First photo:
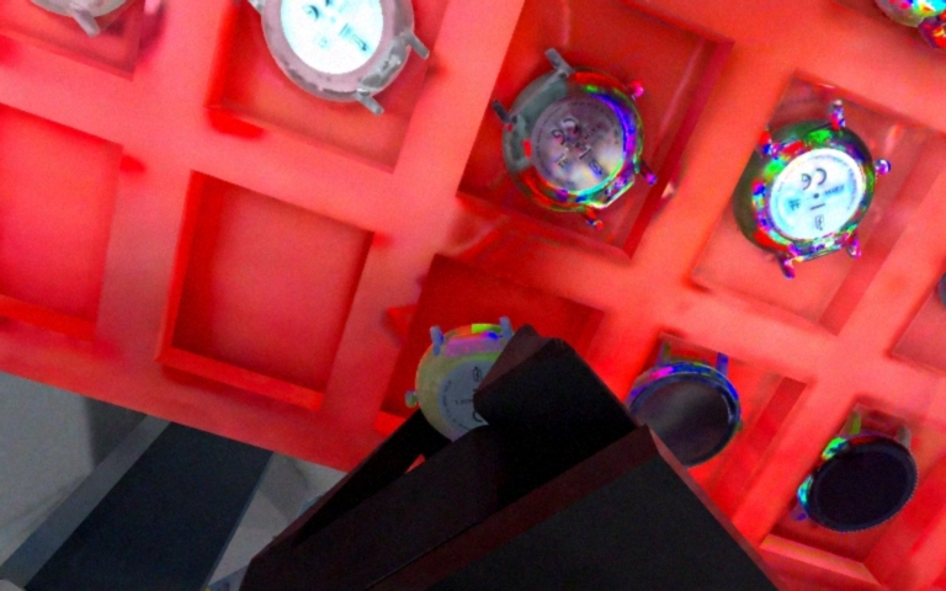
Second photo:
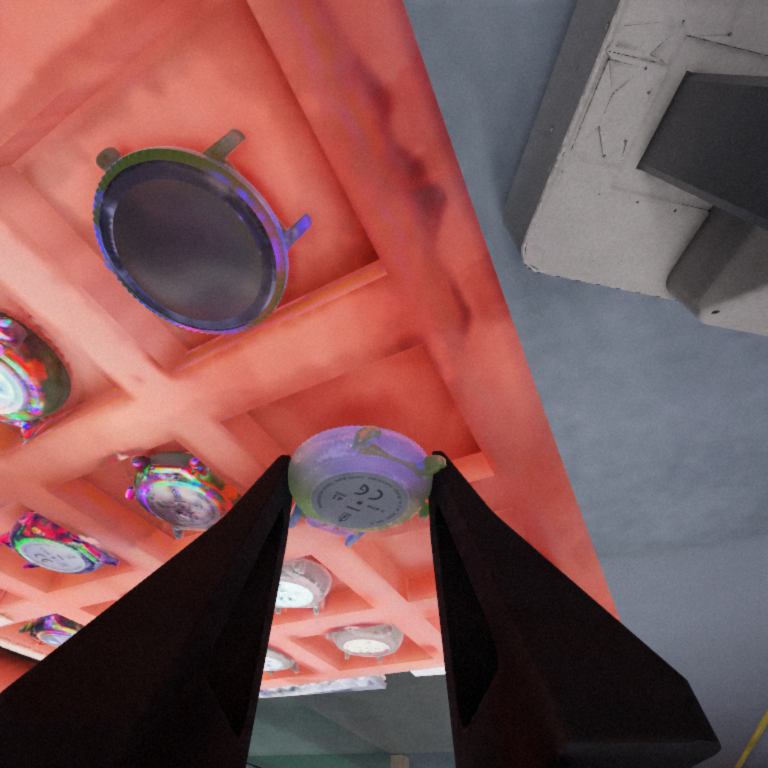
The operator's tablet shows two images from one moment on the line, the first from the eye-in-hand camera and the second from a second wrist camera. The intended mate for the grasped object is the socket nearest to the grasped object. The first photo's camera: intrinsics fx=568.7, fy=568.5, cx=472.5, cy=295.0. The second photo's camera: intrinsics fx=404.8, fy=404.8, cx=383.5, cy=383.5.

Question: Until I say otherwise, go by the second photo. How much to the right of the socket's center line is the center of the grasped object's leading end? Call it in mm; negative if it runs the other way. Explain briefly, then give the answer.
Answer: Leading end at [361, 470], socket at [362, 449]
Gap along the axis ≈ 7.5 mm
Pushed straight in, it lands at [363, 451]
Its miss has a component of 1.2 px to the right
Scale that way ≈ 3.15 px/mm
Offset = 1.2 / 3.15 = 0.4 mm
Final answer: 0.4
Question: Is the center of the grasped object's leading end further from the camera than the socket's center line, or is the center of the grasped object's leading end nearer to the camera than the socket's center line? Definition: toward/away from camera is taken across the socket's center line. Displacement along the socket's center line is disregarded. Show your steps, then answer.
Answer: The second photo: leading end at [361, 470], socket at [362, 449]
The first photo: leading end at [483, 381], socket at [484, 371]
Let g be the gap along the axis, d the offset away from the second photo's camera, and s the offset to the right in the second photo
s ≈ 0.4 mm
In the second photo it looks 6.2 mm out along the axis: 0.75 g + 0.66 d = 6.2
In the first photo it looks 3.0 mm out along the axis: 0.47 g - 0.74 d + 0.48 s = 3.0
Solving: g = 7.4 mm, d = 0.9 mm
Final answer: Further
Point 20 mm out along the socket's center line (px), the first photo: [486, 402]
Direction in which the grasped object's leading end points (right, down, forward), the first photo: [0.04, -0.37, 0.93]
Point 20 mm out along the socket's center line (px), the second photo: [356, 504]
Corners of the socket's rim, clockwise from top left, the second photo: [218, 421], [423, 339], [495, 476], [322, 521]
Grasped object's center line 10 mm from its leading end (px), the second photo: [360, 499]
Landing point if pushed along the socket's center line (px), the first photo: [482, 370]
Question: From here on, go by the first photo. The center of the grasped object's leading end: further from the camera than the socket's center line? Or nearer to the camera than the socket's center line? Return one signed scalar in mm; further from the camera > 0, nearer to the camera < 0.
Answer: -0.5
